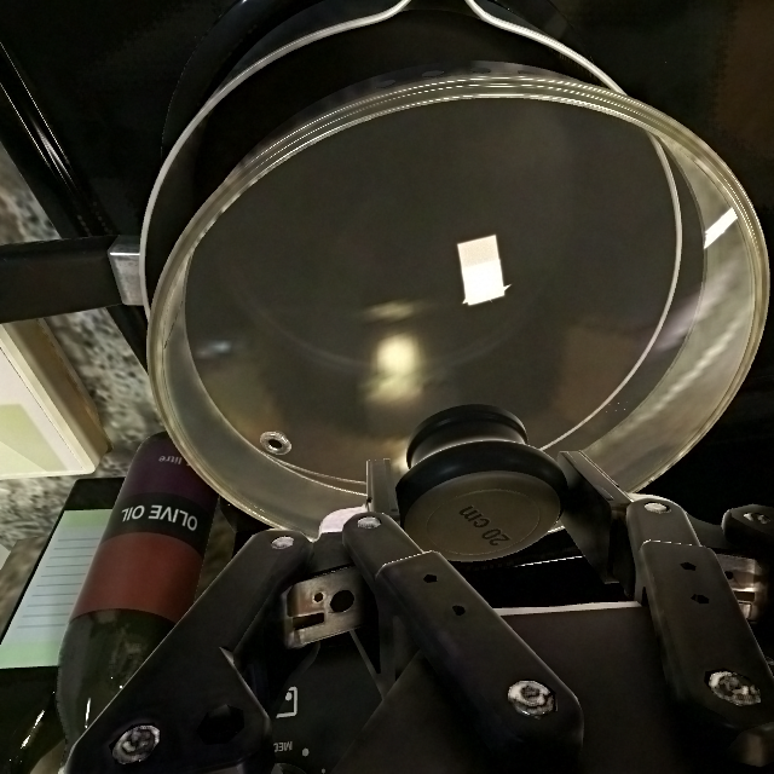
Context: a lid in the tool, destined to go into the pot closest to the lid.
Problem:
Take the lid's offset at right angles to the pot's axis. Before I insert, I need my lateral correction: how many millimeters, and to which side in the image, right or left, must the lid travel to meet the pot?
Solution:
10 mm, left
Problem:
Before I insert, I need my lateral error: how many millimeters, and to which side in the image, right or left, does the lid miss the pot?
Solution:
10 mm, right
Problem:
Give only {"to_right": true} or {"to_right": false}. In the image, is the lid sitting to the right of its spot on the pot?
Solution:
{"to_right": true}
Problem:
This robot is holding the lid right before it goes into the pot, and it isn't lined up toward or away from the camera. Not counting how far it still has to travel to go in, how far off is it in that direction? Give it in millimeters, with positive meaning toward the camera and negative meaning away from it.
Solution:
-8 mm
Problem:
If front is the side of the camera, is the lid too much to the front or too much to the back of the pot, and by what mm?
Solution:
Too much to the back, 8 mm.
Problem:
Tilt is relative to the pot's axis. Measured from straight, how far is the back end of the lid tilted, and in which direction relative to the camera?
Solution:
2°, away from the camera
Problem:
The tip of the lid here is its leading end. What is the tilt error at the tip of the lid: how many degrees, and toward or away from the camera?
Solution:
2° toward the camera
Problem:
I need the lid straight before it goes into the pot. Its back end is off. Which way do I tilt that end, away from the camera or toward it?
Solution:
Toward the camera.
